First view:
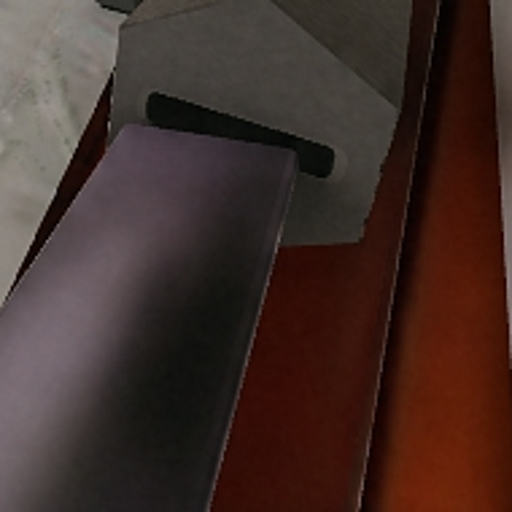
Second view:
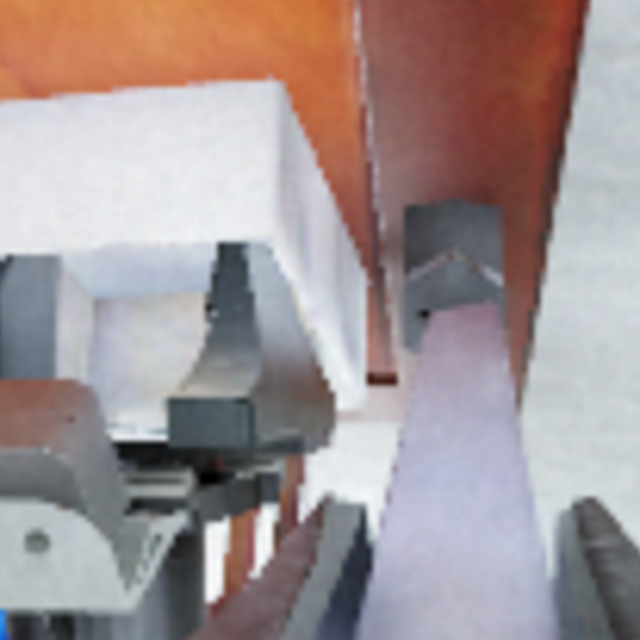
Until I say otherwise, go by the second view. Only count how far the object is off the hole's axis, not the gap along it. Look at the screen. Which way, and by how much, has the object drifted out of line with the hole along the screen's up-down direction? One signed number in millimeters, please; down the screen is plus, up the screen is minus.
-1.9 mm

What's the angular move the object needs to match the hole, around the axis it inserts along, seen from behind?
11 degrees clockwise

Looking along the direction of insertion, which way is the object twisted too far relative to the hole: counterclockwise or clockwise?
counterclockwise

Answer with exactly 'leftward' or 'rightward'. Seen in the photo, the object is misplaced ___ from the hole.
rightward
